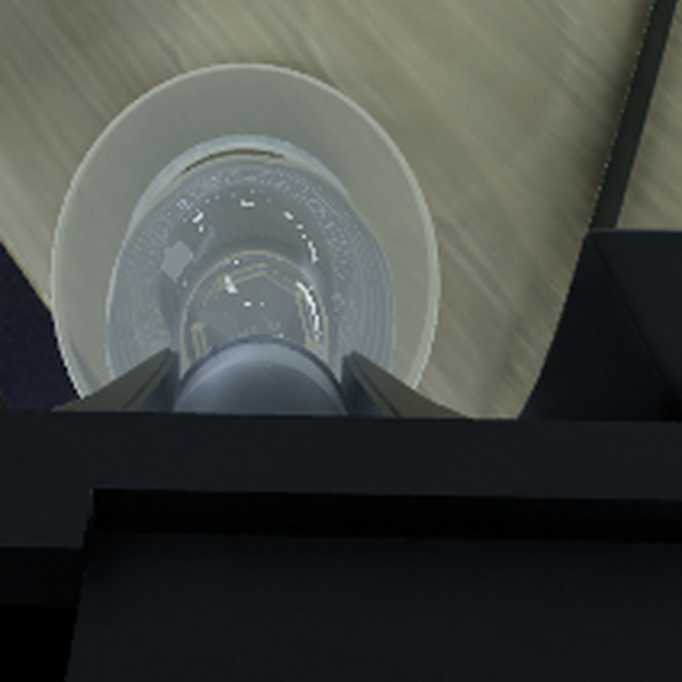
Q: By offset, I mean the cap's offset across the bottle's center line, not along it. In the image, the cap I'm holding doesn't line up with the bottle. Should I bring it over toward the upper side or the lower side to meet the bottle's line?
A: upper
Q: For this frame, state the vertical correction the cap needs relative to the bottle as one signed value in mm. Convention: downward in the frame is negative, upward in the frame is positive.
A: +11.5 mm
